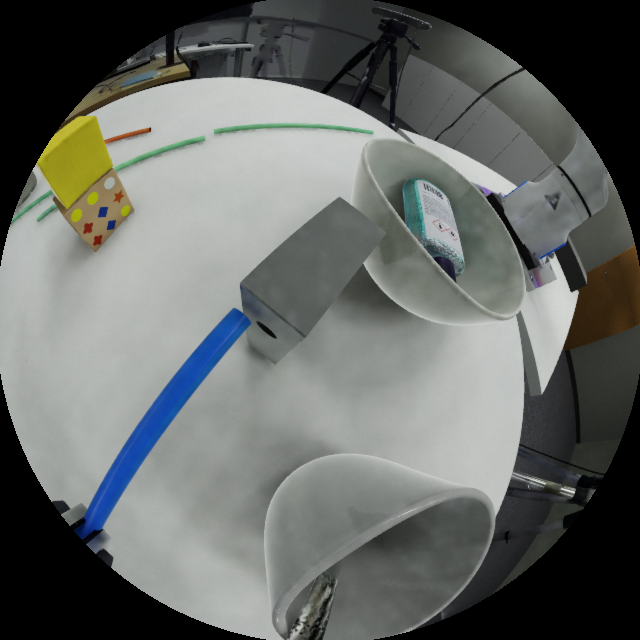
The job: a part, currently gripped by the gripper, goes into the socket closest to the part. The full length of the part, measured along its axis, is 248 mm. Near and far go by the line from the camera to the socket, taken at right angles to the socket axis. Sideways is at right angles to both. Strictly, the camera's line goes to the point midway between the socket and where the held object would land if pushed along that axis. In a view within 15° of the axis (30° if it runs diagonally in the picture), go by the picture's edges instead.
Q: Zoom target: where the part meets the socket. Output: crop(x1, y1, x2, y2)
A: crop(150, 210, 320, 380)
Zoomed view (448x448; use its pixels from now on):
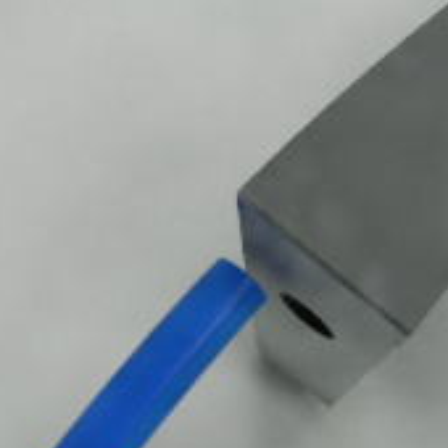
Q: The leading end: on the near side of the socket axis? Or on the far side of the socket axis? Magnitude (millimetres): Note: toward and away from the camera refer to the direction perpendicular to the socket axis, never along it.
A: near side, 6 mm
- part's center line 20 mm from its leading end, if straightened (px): (136, 402)
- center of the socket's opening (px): (306, 316)
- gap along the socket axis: 3 mm
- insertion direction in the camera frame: [0.56, -0.73, 0.39]
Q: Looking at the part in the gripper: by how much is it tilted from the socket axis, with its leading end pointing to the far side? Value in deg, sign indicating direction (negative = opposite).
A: 3
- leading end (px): (242, 278)
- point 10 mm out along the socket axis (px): (259, 372)
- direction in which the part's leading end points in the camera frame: [0.55, -0.71, 0.44]
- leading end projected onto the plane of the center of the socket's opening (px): (260, 259)
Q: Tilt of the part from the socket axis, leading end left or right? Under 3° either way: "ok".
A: ok
